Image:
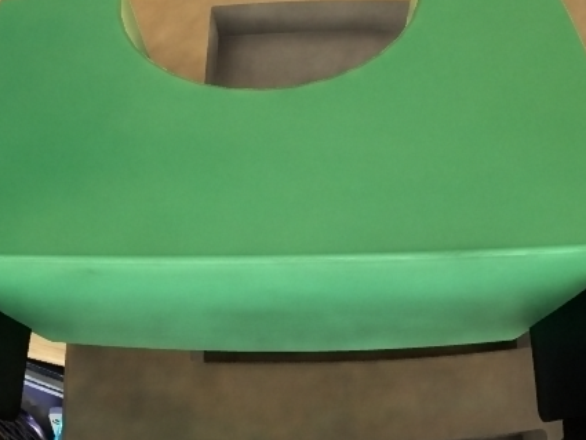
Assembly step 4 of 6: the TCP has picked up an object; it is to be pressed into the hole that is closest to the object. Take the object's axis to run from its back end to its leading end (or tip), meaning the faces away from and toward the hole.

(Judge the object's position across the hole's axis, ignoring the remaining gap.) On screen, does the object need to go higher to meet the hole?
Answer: Yes

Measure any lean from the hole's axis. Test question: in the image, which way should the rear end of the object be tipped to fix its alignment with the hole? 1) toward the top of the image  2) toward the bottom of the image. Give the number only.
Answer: 2

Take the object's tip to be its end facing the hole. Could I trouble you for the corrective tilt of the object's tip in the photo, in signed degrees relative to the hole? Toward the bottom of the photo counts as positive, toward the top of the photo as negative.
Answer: -5°

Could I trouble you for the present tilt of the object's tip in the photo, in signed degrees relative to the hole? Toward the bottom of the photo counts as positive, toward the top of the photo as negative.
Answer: +5°

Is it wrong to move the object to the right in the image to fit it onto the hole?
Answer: No

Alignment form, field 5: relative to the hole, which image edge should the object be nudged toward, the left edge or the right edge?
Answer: Right edge

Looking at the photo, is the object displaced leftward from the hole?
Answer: Yes
